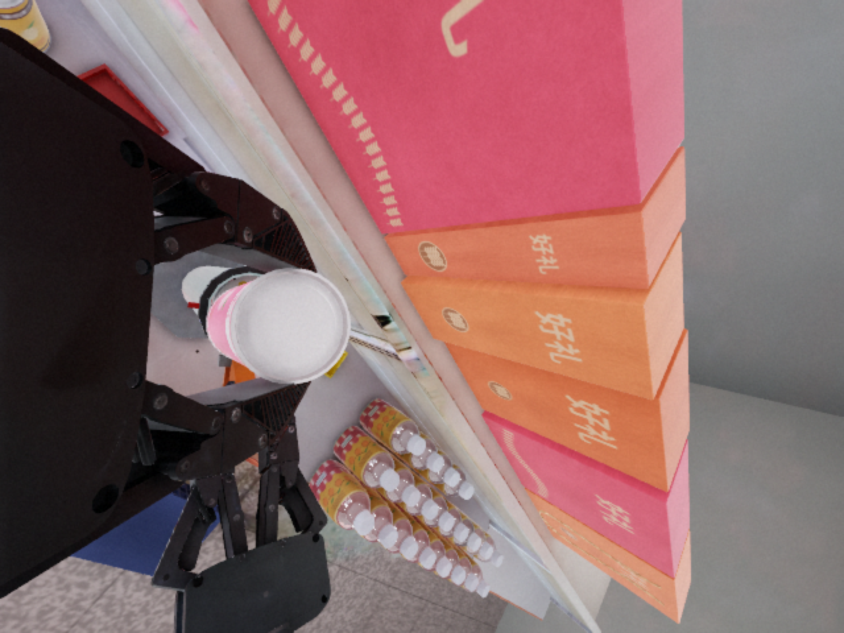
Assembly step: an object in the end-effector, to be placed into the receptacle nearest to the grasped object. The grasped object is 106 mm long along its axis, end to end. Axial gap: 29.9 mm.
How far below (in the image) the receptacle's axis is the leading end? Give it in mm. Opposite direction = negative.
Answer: 5
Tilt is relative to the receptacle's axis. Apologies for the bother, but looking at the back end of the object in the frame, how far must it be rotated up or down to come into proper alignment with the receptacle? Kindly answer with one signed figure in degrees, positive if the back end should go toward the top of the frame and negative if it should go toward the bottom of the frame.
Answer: -7.9°
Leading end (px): [252, 323]
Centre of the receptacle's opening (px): [253, 311]
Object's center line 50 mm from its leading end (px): [269, 324]
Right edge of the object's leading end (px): [292, 318]
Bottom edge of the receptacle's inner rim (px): [256, 347]
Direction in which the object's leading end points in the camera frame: [-0.64, 0.00, 0.77]
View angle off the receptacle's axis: 13.9°
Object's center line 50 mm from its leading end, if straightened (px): [269, 334]
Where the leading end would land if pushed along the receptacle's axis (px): [244, 318]
